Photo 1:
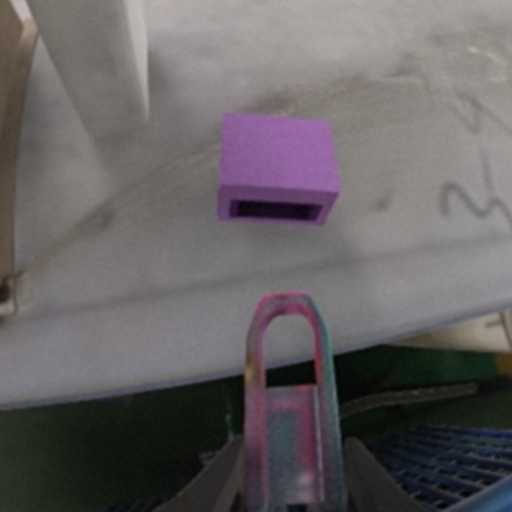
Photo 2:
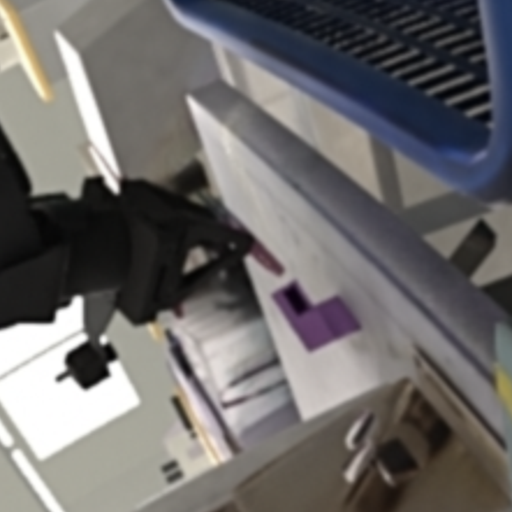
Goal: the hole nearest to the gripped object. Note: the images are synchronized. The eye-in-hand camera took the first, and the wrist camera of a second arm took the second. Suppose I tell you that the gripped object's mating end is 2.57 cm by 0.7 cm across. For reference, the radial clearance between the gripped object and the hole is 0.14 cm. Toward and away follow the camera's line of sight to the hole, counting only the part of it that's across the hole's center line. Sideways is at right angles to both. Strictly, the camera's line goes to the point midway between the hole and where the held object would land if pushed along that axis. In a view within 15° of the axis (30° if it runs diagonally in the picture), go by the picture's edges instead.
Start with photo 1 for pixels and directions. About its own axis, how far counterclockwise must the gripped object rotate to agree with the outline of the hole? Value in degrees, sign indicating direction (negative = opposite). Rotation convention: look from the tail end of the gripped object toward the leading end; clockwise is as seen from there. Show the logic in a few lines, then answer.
Across its leading end, its midline runs from [262, 299] to [311, 295]
Matched to the hole, that would run from [262, 296] to [310, 298]
So it's rolled about 18° counterclockwise
Answer: -18
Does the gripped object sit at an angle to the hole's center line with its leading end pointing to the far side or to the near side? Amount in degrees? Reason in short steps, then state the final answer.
If it were straight, the gripped object would be seen about 68° from end-on
It's seen about 61° from end-on
Its tail end leans 68 - 61 = 7° to the near side, so its leading end points to the far side
Answer: 7 deg to the far side
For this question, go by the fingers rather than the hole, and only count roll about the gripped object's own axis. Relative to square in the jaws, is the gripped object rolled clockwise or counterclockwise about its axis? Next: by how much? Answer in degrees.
7 deg counterclockwise
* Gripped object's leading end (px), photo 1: [286, 297]
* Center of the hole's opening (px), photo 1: [275, 210]
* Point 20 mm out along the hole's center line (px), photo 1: [277, 257]
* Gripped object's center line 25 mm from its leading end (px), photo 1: [289, 368]
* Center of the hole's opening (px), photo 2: [296, 300]
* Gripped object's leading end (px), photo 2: [277, 271]
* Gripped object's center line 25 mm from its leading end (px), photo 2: [260, 253]
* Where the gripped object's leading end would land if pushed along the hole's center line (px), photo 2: [294, 298]
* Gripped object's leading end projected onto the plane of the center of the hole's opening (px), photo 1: [281, 210]
